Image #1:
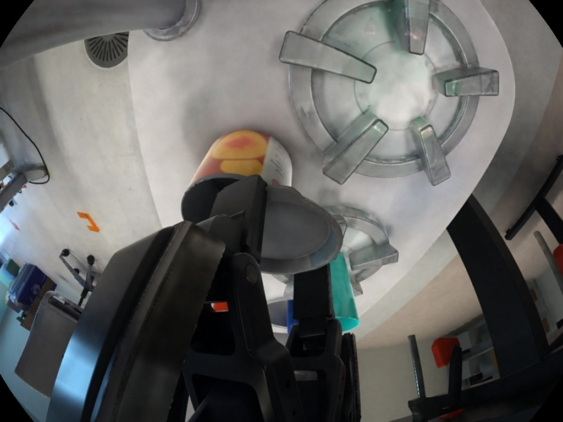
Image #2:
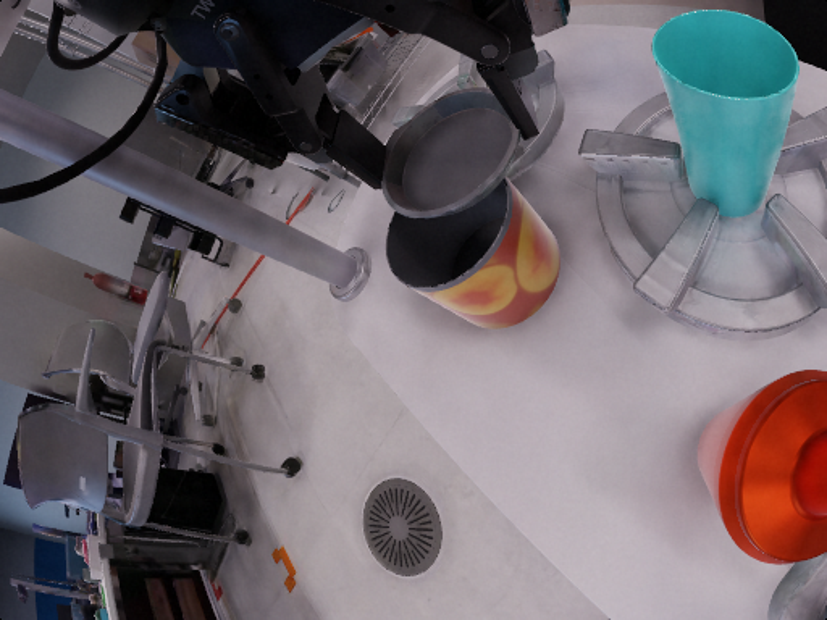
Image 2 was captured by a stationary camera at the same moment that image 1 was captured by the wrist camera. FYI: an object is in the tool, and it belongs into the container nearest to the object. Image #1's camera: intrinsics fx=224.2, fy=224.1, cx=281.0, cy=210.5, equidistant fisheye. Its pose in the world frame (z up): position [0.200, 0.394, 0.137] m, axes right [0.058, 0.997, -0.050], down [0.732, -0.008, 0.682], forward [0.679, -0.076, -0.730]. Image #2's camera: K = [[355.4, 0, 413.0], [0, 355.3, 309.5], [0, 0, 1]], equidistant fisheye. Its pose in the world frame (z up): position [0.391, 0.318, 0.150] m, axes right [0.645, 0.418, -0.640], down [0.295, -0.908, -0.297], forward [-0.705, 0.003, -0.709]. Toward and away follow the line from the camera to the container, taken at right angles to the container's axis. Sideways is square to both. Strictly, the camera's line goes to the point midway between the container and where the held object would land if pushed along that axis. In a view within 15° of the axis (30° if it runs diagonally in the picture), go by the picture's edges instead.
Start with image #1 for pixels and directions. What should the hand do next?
Swing the object's tail end 3.9° to the near side, pivoting on its leading end. Move the object 24.6 mm left and 7.4 mm to the far side. Then push it straight in.
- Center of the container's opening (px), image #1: (232, 222)
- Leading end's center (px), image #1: (277, 230)
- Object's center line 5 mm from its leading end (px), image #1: (276, 238)
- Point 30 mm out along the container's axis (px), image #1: (220, 267)
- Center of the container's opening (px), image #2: (440, 218)
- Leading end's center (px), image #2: (455, 158)
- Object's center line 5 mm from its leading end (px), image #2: (449, 151)
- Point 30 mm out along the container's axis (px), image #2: (391, 179)
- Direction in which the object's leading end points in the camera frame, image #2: [0.60, 0.26, 0.75]
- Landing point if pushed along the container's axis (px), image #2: (463, 166)
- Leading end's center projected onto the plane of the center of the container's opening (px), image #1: (278, 221)
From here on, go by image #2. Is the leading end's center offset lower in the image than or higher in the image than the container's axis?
Higher
